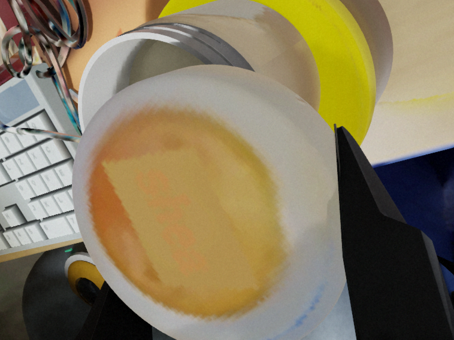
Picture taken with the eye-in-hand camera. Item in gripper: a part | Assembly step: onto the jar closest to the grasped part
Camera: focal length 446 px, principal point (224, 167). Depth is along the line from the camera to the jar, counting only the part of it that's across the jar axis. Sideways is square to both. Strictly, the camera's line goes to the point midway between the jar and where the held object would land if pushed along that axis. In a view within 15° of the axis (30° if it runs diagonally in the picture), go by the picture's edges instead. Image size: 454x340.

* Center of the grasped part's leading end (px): (220, 201)
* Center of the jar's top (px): (160, 141)
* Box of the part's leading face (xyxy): [108, 64, 360, 317]
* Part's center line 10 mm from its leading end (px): (203, 218)
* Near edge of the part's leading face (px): (327, 122)
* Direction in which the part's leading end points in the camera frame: [0.39, -0.33, 0.86]
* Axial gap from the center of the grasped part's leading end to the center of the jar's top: 11.4 mm
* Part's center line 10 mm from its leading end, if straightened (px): (200, 222)
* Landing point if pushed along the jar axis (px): (239, 181)

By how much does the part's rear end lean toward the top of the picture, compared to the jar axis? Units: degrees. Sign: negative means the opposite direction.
2

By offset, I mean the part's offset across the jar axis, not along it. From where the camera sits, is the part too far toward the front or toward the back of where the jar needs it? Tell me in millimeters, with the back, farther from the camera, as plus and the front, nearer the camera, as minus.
-12.8 mm

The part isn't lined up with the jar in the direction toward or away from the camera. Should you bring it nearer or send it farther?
Farther

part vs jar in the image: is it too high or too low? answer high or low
low

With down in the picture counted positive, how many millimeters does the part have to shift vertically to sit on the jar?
-23.1 mm

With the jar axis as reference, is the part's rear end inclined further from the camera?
No

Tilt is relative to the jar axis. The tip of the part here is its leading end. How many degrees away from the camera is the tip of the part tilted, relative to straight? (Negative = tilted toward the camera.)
8°
